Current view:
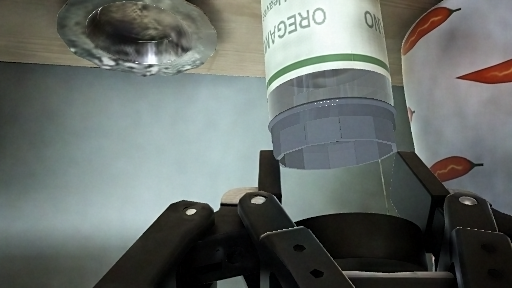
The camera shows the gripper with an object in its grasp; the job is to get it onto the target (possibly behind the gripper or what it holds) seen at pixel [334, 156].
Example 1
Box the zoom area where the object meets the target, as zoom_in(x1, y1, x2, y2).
zoom_in(210, 18, 480, 288)
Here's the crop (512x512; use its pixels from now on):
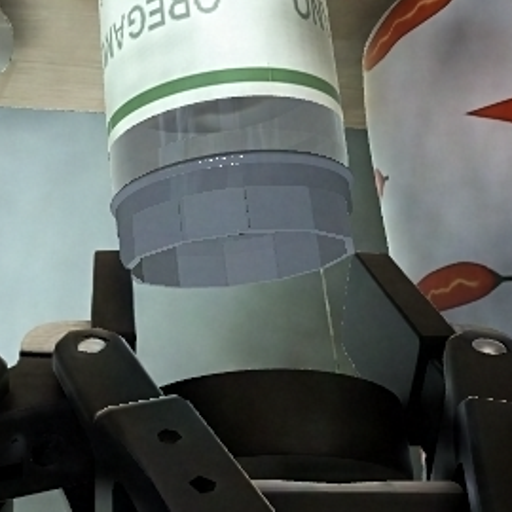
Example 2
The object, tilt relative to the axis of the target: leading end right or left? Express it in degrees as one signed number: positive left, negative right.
-1
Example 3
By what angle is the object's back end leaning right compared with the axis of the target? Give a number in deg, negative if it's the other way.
-1
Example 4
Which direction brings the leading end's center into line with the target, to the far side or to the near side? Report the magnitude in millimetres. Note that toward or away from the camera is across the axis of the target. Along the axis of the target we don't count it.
far side, 0.1 mm
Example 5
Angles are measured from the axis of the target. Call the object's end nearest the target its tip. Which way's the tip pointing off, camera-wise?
Away from the camera.
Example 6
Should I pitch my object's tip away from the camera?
No.
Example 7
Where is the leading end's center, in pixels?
(257, 419)
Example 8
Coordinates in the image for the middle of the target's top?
(236, 263)
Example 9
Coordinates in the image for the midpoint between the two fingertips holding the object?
(233, 290)
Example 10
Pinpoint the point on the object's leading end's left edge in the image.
(121, 427)
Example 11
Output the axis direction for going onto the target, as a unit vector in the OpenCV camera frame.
[-0.07, -0.96, 0.28]
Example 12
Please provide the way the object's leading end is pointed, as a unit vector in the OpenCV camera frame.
[0.01, -0.86, 0.51]
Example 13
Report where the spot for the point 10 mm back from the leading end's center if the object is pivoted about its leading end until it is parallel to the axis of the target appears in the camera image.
(264, 475)
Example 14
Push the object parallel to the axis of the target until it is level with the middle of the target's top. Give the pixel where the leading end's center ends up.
(237, 262)
